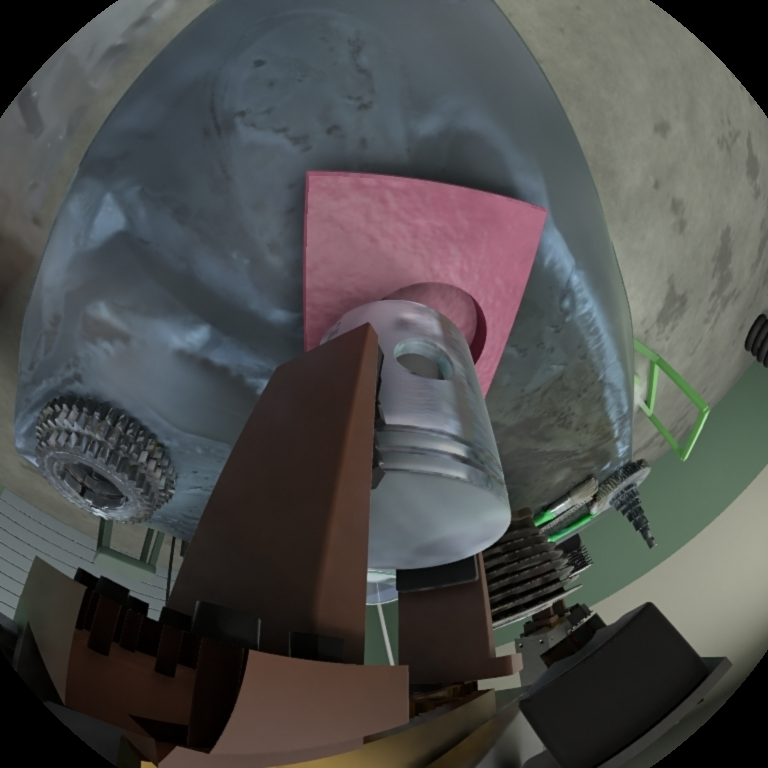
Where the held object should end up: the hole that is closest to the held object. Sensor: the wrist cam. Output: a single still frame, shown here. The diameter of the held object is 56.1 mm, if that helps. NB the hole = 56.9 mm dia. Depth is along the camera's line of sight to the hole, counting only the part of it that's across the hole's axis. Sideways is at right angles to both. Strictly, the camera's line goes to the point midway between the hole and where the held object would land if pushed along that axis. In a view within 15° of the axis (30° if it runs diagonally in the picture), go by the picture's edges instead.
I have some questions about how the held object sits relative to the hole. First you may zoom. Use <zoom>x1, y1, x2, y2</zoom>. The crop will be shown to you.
<zoom>230, 210, 660, 640</zoom>
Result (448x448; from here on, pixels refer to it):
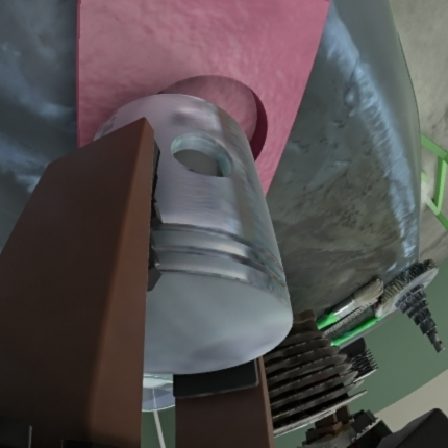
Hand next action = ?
Tilt the held object's back end 12° right and 5° to the far side, pivoting on its leading end. Shift the held object 13.9 mm right and 6.5 mm to the far side. Then push it straight in.
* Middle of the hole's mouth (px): [201, 143]
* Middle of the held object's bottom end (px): [170, 167]
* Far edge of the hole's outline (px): [219, 190]
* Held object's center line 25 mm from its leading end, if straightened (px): [189, 219]
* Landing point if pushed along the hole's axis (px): [162, 145]
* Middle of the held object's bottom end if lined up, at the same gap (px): [212, 164]
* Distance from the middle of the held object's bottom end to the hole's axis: 15.3 mm
